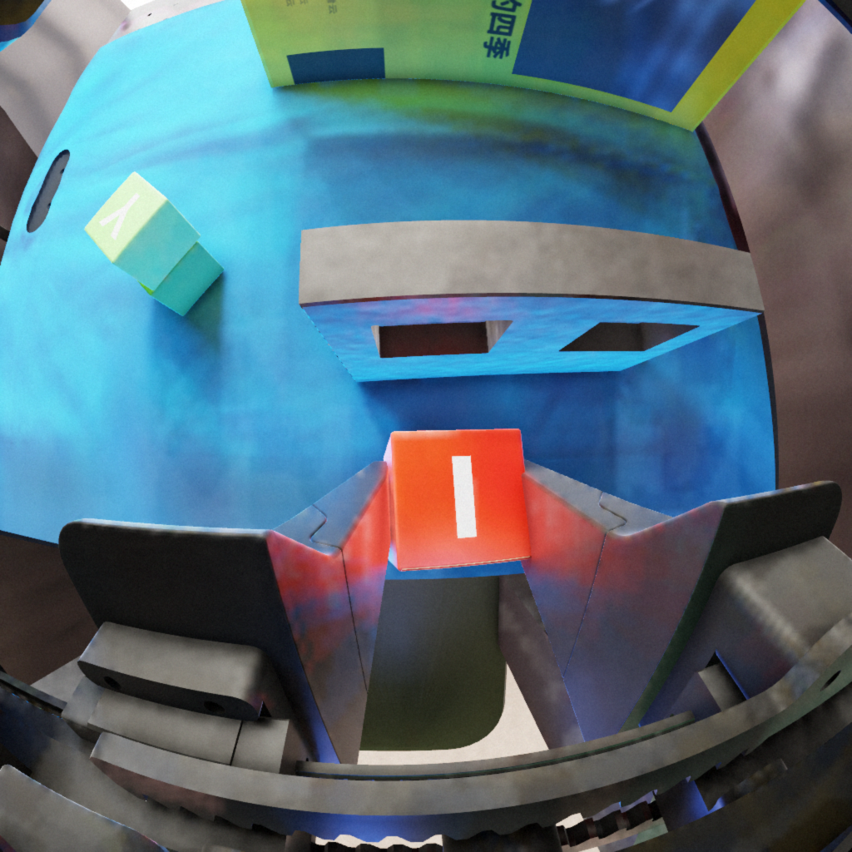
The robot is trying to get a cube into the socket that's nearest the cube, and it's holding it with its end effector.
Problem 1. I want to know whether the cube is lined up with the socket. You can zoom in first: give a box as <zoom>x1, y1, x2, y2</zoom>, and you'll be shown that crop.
<zoom>190, 170, 650, 630</zoom>
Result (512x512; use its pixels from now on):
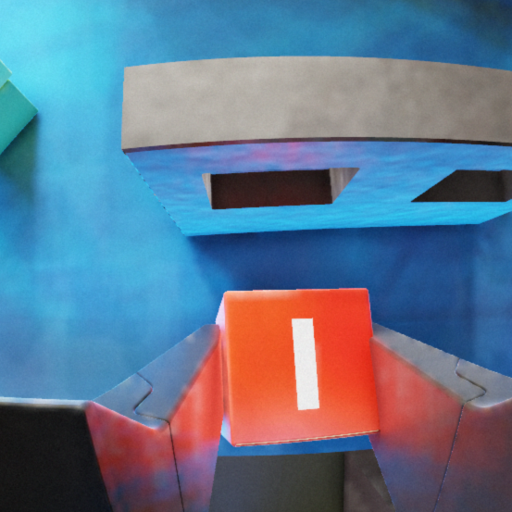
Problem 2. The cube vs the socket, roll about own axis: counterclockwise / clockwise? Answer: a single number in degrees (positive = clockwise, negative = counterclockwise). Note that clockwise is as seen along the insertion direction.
7
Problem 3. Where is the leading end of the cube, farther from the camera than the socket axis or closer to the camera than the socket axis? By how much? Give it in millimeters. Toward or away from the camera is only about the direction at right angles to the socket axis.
closer, 5.6 mm
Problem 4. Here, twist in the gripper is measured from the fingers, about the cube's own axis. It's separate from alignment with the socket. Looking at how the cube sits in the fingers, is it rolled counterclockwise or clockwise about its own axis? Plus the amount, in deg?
clockwise, 7°
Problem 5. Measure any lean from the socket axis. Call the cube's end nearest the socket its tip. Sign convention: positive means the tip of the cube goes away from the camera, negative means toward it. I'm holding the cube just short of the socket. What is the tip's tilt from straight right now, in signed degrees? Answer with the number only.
11
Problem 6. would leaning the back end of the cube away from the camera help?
yes
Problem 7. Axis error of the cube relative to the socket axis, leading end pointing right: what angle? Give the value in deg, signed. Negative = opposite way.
0
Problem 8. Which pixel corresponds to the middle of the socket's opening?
[276, 190]
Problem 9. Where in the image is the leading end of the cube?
[284, 304]
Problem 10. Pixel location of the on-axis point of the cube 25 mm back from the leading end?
[291, 414]
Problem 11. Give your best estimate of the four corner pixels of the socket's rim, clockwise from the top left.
[201, 173], [361, 167], [331, 204], [211, 209]
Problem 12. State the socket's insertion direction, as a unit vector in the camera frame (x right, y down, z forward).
[-0.06, -1.00, 0.06]
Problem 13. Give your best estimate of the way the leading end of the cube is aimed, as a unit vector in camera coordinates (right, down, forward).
[-0.06, -0.97, 0.25]
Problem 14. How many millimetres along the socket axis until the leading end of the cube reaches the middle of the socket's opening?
28.2 mm
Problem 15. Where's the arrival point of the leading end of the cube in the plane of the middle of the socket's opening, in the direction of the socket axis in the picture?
[276, 184]
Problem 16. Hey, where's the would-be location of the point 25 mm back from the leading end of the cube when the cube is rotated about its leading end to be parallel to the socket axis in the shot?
[290, 412]
